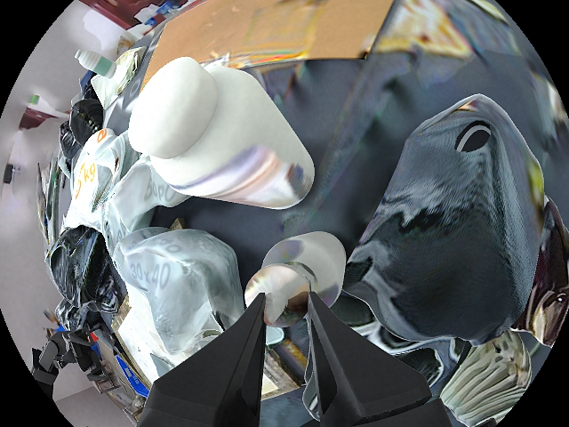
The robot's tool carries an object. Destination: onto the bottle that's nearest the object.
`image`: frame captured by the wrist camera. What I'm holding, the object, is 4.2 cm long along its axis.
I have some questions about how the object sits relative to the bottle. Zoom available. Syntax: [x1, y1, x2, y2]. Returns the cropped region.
[190, 210, 340, 360]
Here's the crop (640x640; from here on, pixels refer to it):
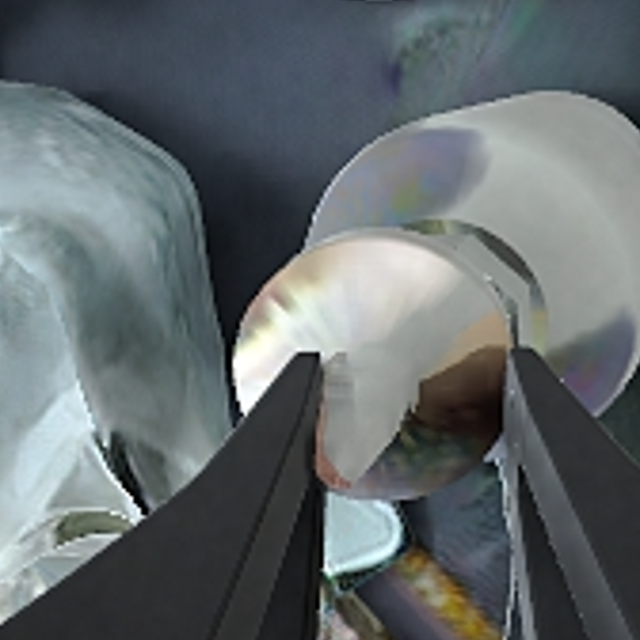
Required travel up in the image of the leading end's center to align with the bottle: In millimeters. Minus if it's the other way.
-0.7
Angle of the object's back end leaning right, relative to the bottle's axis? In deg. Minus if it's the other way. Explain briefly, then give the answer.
Leading end at (383,349)
30 mm back along its center line: (353,428)
If it were straight, that would be at (296,429)
The difference has a component of 55.4 px right
At about 8.31 px/mm, that's 55.4 / 8.31 = 6.7 mm
Its back end leans asin(6.7 / 30) = 13° that way, so its leading end points left
Final answer: 13
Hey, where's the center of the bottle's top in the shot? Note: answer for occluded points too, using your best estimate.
(422,342)
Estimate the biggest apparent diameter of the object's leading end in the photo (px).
256
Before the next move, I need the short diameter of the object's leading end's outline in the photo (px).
235
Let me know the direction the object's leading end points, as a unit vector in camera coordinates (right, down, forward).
[0.09, 0.07, 0.99]
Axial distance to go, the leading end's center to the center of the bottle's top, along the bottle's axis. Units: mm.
6.9 mm
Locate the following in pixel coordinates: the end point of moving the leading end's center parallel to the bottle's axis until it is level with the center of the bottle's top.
(398,335)
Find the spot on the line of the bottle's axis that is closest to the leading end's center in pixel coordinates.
(408,357)
